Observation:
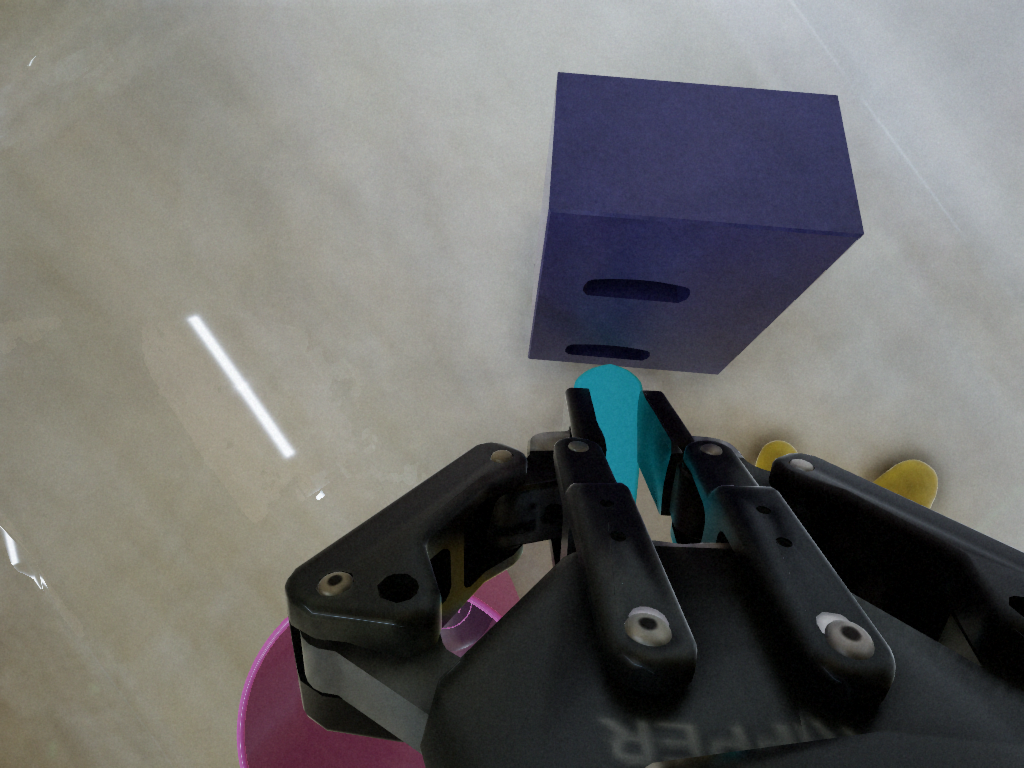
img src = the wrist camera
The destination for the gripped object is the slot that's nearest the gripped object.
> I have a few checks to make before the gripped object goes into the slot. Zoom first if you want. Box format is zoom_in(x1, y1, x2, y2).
zoom_in(500, 310, 700, 510)
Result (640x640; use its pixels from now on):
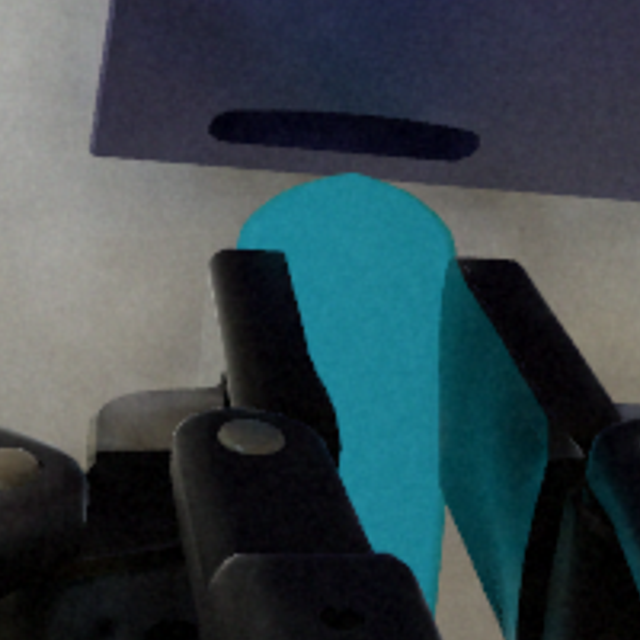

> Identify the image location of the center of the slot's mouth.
(345, 133)

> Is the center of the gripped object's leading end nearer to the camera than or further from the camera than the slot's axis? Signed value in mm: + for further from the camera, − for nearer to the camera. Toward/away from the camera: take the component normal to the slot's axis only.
3.8

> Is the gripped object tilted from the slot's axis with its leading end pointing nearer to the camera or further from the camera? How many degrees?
nearer, 13°

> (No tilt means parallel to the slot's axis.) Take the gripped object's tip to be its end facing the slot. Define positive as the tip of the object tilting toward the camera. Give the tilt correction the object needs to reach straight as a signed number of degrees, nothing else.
-13

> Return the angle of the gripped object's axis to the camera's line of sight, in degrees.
79°

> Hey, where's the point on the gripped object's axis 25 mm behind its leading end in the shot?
(345, 424)

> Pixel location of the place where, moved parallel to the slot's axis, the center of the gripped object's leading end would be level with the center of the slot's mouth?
(348, 149)

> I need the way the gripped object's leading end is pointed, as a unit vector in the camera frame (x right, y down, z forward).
[0.04, -0.99, 0.15]

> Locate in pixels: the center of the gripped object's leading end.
(347, 176)

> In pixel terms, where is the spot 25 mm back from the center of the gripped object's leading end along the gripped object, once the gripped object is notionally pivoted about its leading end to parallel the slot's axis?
(344, 415)
